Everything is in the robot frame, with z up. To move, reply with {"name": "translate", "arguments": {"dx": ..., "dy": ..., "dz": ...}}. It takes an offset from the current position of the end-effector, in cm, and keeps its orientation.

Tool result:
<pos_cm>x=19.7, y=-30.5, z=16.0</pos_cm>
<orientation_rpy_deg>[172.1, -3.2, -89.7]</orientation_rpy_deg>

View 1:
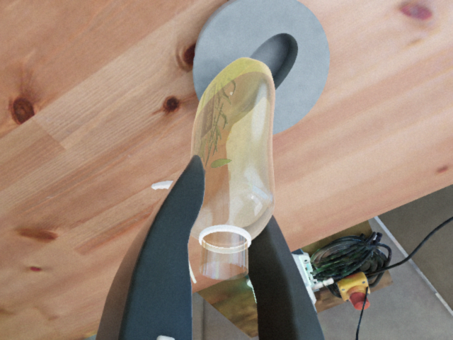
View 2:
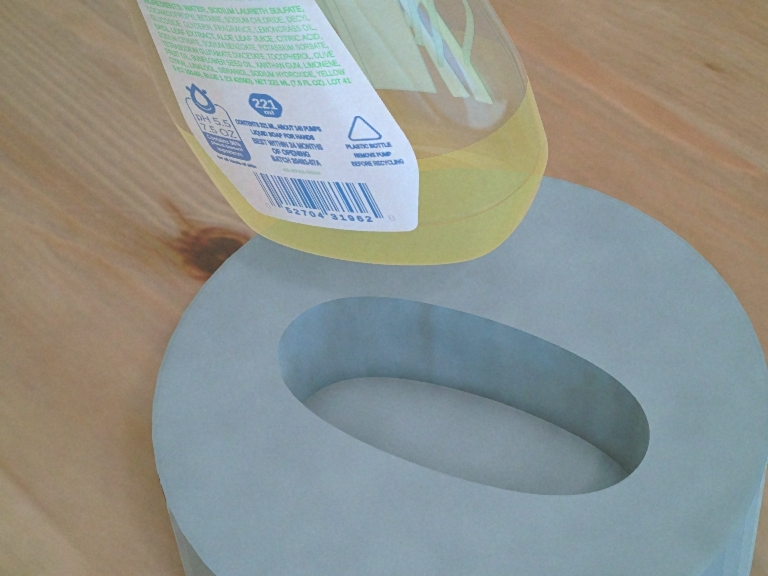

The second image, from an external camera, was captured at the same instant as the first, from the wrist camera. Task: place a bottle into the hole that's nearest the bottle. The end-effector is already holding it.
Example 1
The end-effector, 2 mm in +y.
{"name": "translate", "arguments": {"dx": 0.0, "dy": 0.2, "dz": 0.0}}
